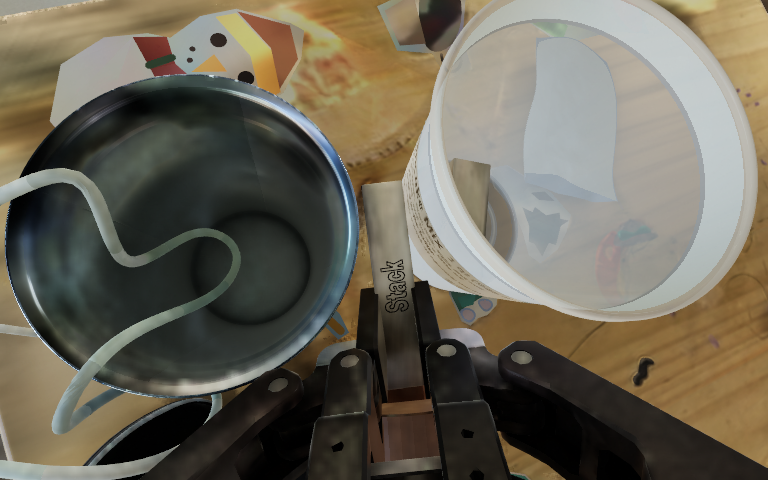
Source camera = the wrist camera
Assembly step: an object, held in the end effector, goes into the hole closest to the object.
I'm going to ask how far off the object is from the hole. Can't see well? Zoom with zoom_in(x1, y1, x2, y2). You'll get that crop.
zoom_in(200, 170, 490, 460)
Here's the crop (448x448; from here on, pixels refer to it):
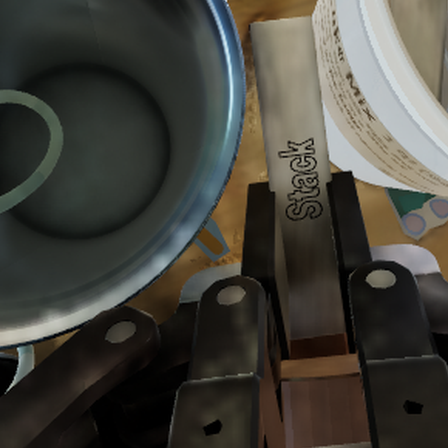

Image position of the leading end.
(315, 318)

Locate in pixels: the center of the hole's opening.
(317, 343)

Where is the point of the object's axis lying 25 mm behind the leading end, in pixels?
(303, 221)

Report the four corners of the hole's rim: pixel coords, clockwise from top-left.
(278, 336), (343, 329), (364, 352), (286, 360)

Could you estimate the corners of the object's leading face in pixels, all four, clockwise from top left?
(284, 305), (337, 298), (351, 332), (288, 341)

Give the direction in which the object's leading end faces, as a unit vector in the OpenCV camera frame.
[0.12, 0.99, 0.03]

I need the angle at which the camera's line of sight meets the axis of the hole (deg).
78

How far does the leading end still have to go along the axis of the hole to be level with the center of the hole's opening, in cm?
0.62 cm

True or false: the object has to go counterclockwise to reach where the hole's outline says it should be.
True.

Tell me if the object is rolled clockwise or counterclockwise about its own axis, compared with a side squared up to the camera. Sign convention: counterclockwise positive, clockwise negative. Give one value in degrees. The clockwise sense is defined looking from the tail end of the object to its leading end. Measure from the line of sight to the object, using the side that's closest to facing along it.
3

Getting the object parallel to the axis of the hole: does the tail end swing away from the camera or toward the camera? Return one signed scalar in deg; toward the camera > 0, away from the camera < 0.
-11

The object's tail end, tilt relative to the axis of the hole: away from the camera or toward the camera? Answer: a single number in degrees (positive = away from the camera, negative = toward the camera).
-11

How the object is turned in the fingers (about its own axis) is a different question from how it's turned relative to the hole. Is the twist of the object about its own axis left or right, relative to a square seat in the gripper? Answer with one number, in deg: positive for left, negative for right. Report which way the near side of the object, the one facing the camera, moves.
-5

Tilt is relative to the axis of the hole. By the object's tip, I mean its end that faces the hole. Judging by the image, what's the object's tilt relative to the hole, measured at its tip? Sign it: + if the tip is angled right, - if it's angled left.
2°

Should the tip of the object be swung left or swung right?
It should be swung left.
